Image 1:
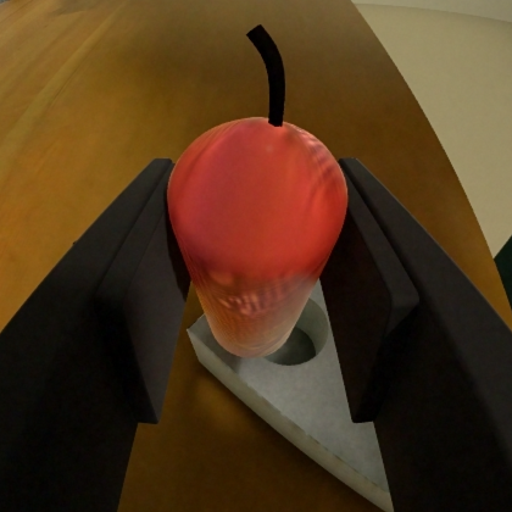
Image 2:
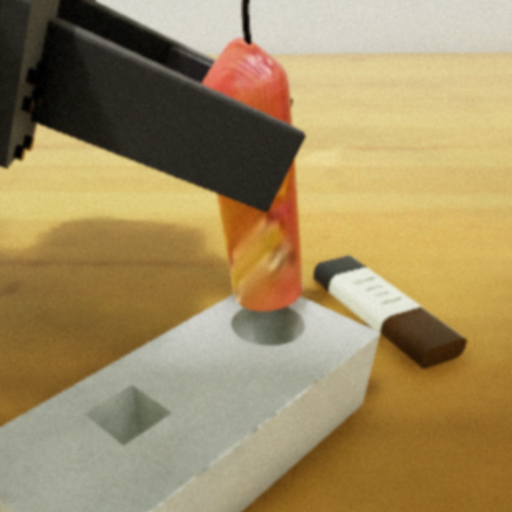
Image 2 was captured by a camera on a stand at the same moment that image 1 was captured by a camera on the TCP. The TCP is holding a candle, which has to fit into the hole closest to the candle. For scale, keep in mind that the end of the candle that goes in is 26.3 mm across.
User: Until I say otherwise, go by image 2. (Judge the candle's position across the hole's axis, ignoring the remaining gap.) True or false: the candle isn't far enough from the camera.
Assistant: False
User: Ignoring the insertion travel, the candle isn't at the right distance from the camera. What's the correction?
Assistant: Bring it closer to the camera.
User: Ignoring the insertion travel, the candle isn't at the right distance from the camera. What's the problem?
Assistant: It's too far from the camera.
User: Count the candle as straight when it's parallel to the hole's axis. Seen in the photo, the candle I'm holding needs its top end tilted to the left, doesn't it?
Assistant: No
